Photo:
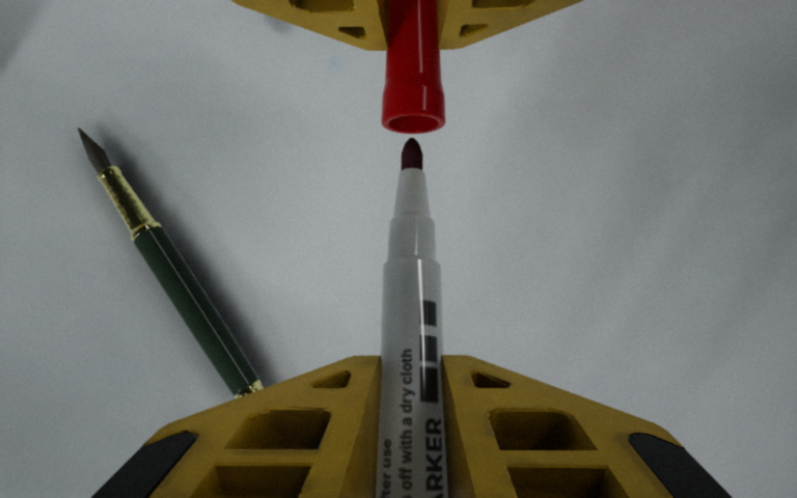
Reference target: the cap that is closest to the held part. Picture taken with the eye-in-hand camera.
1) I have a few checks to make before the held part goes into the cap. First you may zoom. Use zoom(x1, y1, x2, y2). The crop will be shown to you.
zoom(290, 50, 480, 240)
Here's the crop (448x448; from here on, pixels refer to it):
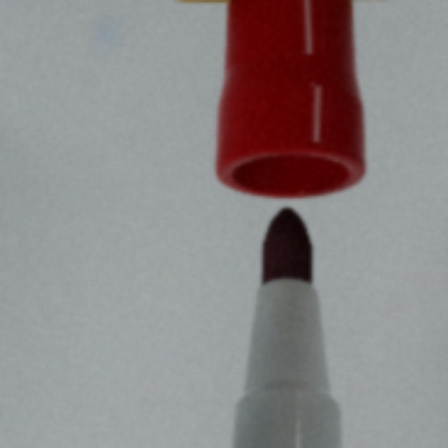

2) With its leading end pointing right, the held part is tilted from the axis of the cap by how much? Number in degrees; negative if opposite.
0

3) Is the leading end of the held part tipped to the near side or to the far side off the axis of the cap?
Far side

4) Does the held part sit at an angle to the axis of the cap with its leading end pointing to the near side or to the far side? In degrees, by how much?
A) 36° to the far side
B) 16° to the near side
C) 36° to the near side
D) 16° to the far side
D

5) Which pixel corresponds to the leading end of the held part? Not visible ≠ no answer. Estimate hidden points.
(287,210)

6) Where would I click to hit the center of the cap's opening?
(290,176)

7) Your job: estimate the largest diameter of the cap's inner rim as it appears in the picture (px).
113 px

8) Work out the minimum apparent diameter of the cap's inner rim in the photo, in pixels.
37 px

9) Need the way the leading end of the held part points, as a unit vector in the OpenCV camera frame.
[0.01, -0.93, 0.37]

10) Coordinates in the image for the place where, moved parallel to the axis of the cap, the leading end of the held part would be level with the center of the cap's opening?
(287,174)

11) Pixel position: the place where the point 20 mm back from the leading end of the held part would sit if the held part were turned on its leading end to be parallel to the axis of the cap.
(286,429)
